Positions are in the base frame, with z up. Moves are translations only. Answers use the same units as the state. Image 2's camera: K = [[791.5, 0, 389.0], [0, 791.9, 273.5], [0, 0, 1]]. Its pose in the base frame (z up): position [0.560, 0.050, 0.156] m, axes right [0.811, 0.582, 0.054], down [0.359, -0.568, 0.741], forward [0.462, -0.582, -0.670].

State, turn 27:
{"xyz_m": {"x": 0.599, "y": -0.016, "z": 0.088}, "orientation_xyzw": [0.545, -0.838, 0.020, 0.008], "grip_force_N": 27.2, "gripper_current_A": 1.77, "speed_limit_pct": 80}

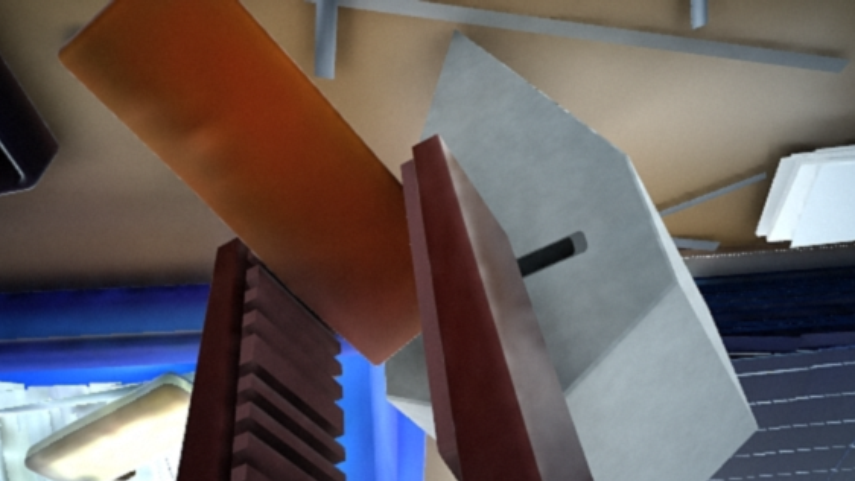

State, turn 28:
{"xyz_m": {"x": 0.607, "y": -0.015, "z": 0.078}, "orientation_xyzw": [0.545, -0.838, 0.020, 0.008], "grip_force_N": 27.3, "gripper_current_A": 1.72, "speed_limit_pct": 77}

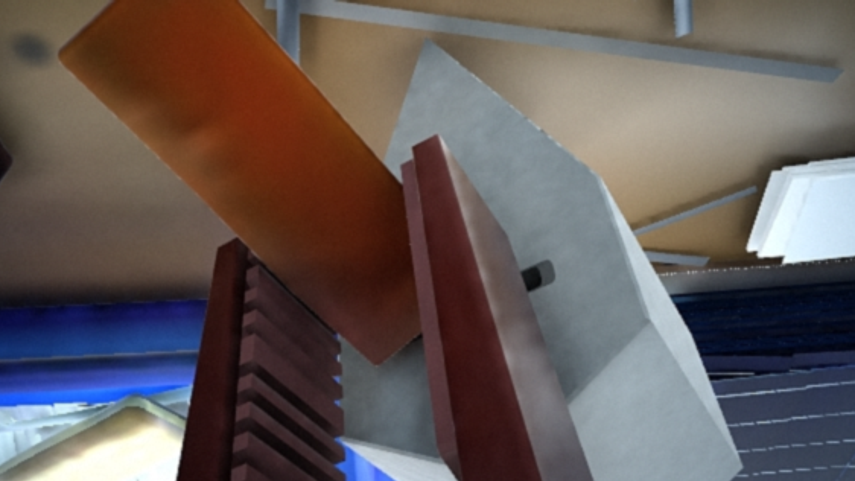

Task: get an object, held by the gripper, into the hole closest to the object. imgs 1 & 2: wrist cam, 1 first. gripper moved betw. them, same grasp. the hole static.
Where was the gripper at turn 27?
{"x": 0.599, "y": -0.016, "z": 0.088}
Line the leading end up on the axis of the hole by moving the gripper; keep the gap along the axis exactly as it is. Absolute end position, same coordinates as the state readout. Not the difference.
{"x": 0.609, "y": -0.009, "z": 0.077}
